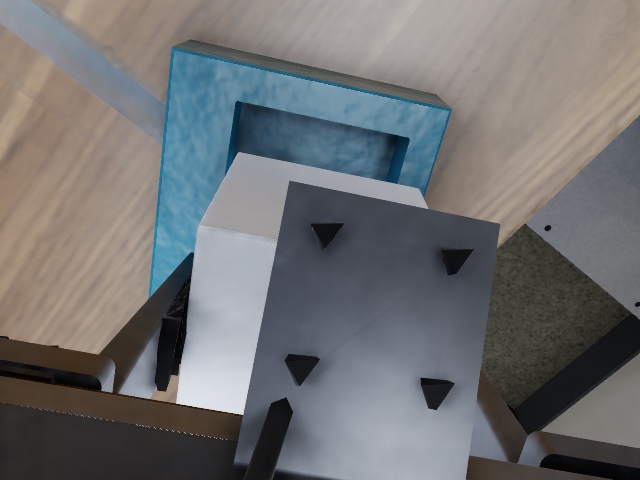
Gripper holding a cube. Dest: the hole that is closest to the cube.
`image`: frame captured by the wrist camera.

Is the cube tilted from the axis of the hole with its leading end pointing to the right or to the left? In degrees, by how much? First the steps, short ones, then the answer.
Leading end at (311, 251)
10 mm back along its center line: (311, 263)
If it were straight, that would be at (311, 263)
The difference has a component of 0.3 px to the left
At about 2.79 px/mm, that's 0.3 / 2.79 = 0.1 mm
Its rear end leans asin(0.1 / 10) = 1° that way, so its leading end points to the right
Final answer: right, 1 degree
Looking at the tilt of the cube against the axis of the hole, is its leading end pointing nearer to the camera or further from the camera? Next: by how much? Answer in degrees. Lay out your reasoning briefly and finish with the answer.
If it were straight, the cube would be seen about 26° from end-on
It's seen about 26° from end-on
Its rear end leans 26 - 26 = 0°
Final answer: 0 degrees
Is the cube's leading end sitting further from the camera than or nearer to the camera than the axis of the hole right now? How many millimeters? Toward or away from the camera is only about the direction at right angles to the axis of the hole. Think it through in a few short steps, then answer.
Leading end at (311, 251), hole at (306, 201)
Gap along the axis ≈ 30.6 mm
Pushed straight in, it lands at (312, 219)
Its miss has a component of 18.0 px further from the camera
Scale that way ≈ 2.19 px/mm
Offset = 18.0 / 2.19 = 8.2 mm
Final answer: further, 8.2 mm
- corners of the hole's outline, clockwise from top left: (235, 100), (410, 138), (367, 287), (212, 258)
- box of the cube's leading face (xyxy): [214, 151, 419, 337]
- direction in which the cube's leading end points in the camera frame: [0.01, -0.42, 0.91]
